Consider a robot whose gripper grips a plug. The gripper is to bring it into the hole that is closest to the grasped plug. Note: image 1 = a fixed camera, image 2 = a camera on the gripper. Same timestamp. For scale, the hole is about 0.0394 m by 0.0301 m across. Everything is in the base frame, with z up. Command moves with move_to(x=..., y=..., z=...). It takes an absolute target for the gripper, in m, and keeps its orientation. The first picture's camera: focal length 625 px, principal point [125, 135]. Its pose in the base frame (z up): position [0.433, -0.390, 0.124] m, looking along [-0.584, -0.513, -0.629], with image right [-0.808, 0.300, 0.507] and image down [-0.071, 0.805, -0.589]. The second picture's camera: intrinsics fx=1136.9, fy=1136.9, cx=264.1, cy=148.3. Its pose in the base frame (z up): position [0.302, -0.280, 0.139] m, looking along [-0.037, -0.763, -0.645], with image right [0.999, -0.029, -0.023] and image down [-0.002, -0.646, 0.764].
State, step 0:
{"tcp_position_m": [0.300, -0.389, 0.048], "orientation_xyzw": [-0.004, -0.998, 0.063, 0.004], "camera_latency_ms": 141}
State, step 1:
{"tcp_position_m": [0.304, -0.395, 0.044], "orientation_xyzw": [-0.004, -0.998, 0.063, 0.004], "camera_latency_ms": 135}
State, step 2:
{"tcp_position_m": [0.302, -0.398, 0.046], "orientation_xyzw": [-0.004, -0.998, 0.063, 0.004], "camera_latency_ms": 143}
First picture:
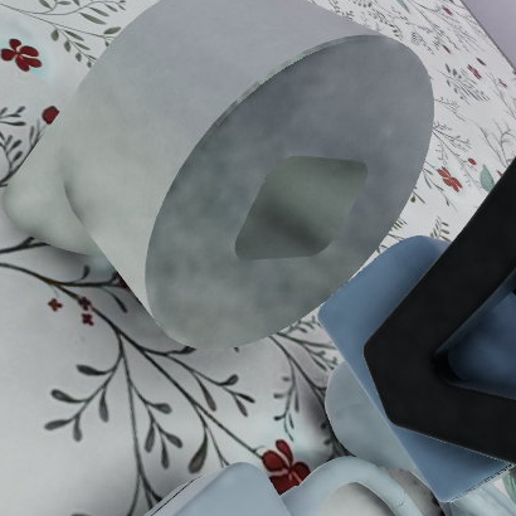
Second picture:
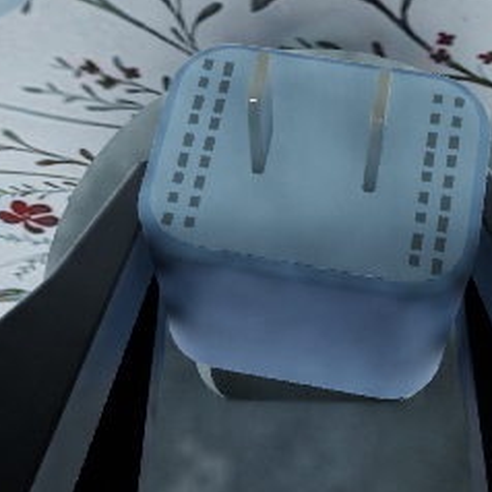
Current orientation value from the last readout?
[-0.004, -0.998, 0.063, 0.004]
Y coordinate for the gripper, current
-0.398
